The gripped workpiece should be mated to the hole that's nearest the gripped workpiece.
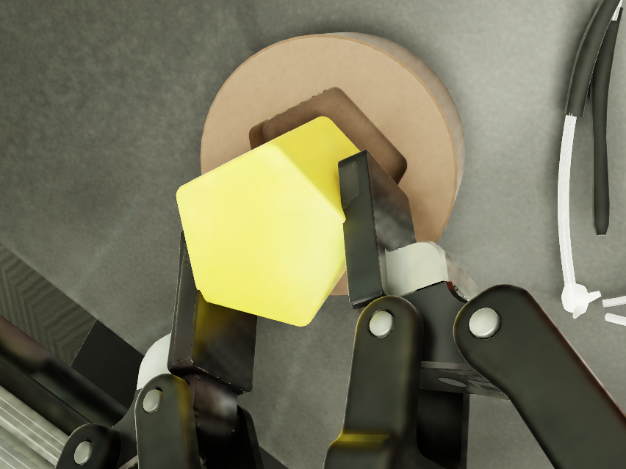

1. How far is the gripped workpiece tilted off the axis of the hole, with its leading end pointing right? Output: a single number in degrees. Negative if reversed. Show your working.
Leading end at [314, 193]
30 mm back along its center line: [275, 227]
If it were straight, that would be at [276, 226]
The difference has a component of 1.6 px left
At about 4.25 px/mm, that's 1.6 / 4.25 = 0.4 mm
Its rear end leans asin(0.4 / 30) = 1° that way, so its leading end points right
Final answer: 1
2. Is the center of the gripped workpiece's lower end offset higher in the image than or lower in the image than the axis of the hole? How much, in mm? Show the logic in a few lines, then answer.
Leading end at [314, 193], hole at [322, 172]
Gap along the axis ≈ 9.1 mm
Pushed straight in, it lands at [323, 186]
Its miss has a component of 13.6 px toward the bottom of the picture
Scale that way ≈ 3.51 px/mm
Offset = 13.6 / 3.51 = 3.9 mm
Final answer: lower, 3.9 mm
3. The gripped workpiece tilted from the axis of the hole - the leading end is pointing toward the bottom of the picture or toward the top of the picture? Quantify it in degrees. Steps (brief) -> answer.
Leading end at [314, 193]
30 mm back along its center line: [275, 227]
If it were straight, that would be at [276, 226]
The difference has a component of 1.5 px toward the bottom of the picture
At about 4.26 px/mm, that's 1.5 / 4.26 = 0.4 mm
Its rear end leans asin(0.4 / 30) = 1° that way, so its leading end points toward the top of the picture
Final answer: up, 1°
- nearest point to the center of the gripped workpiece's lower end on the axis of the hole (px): [313, 179]
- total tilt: 1°
